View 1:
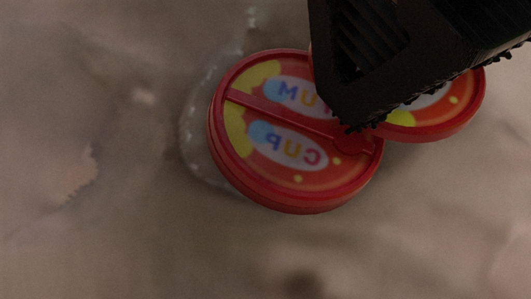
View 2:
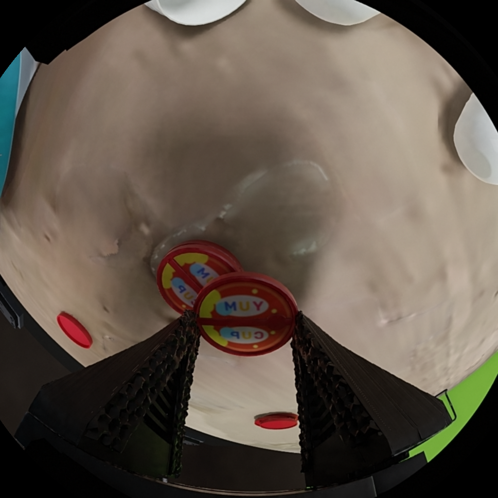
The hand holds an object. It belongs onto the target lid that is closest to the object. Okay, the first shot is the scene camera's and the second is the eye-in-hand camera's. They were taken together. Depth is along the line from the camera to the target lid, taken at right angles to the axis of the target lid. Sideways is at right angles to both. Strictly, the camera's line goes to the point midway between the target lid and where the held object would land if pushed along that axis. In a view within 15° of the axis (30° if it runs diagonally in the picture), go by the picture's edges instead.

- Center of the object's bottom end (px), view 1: (395, 70)
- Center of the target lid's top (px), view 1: (301, 120)
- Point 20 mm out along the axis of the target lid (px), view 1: (322, 79)
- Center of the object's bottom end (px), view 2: (245, 317)
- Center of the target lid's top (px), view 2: (198, 290)
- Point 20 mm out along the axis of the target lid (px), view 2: (187, 316)
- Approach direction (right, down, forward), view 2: [0.06, -0.44, 0.89]
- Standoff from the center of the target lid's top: 13 mm
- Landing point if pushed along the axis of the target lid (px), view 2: (247, 299)
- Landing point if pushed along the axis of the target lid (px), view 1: (379, 97)

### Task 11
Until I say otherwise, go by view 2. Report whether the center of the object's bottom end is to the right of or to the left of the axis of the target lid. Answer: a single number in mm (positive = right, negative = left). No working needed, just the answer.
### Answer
26

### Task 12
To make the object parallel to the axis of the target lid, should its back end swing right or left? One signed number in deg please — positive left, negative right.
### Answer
-1

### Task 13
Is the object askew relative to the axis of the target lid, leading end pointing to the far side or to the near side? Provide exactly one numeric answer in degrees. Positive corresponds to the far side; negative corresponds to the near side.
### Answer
5

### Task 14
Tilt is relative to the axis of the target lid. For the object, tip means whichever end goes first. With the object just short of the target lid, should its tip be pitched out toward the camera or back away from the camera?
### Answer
Out toward the camera
